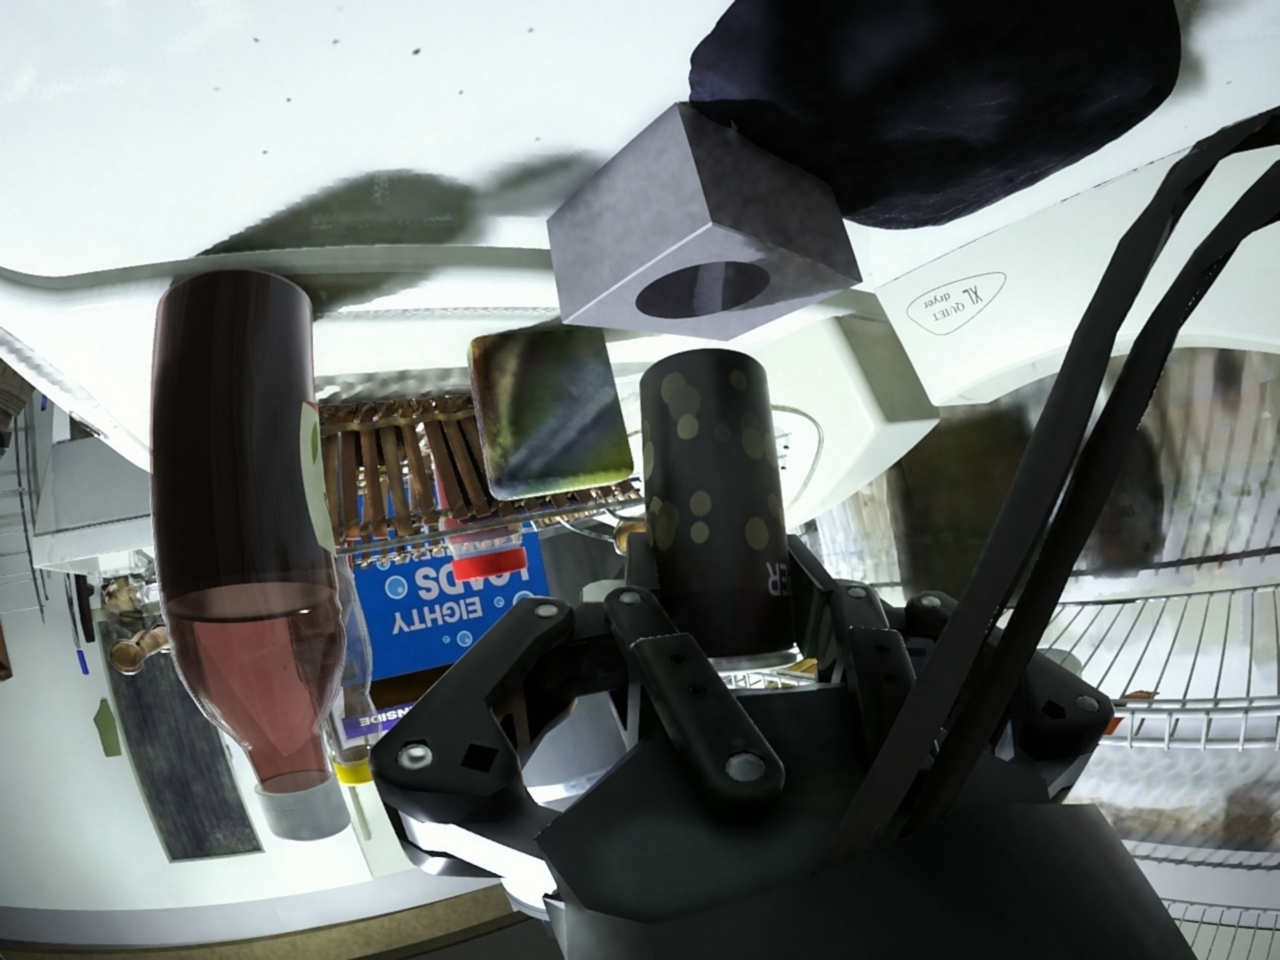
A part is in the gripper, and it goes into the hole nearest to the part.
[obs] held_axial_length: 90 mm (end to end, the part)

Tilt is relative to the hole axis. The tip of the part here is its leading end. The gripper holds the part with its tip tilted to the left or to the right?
The tip is tilted to the right.
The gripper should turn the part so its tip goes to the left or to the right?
So the tip goes to the left.
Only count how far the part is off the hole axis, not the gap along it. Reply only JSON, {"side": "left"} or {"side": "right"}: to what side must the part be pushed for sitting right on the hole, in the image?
{"side": "right"}
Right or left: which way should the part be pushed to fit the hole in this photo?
It should be pushed to the right.
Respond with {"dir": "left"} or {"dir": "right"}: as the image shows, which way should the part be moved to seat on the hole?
{"dir": "right"}
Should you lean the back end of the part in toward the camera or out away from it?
away
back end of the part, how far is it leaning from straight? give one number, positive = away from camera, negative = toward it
-13°
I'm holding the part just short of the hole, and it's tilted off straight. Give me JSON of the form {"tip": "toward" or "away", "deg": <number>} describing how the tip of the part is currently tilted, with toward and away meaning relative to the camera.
{"tip": "away", "deg": 13}
